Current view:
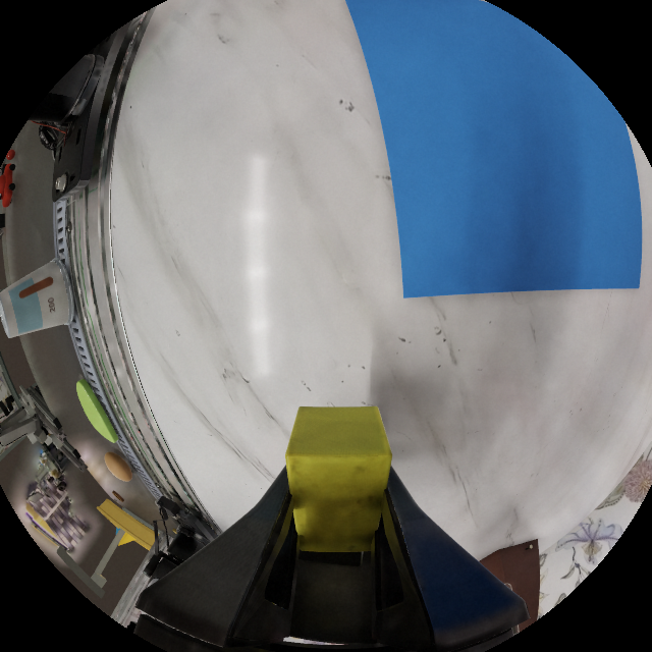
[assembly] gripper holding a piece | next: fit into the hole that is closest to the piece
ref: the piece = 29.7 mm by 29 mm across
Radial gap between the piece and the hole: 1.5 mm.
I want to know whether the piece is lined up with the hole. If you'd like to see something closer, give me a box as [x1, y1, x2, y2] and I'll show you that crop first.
[210, 410, 440, 640]
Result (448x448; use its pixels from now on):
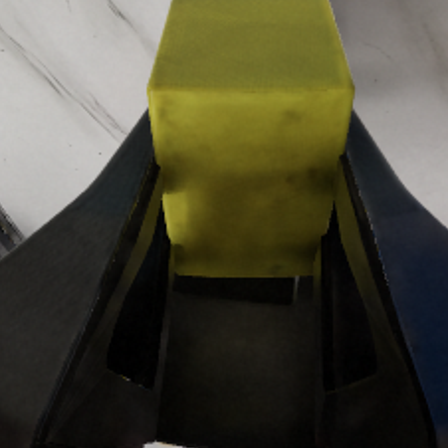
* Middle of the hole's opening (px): [234, 243]
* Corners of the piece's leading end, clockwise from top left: [187, 181], [306, 181], [316, 276], [174, 276]
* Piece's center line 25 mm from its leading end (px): [248, 163]
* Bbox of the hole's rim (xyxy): [153, 183, 305, 305]
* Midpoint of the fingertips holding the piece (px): [248, 116]
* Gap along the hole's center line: 10 mm
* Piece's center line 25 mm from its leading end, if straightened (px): [246, 181]
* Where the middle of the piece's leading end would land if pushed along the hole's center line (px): [246, 242]
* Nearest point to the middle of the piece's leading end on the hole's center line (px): [233, 229]
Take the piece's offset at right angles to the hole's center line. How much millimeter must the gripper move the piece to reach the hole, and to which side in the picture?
3 mm to the left
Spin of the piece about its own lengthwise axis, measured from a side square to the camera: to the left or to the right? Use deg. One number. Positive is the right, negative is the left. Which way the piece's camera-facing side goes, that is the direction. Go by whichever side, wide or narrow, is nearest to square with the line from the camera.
+1
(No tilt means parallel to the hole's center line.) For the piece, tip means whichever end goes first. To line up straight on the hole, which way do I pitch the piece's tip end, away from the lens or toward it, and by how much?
Away from the lens, 10°
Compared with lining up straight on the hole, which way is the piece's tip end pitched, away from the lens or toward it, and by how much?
Toward the lens, 10°
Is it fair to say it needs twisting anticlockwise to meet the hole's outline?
No
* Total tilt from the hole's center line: 10 deg
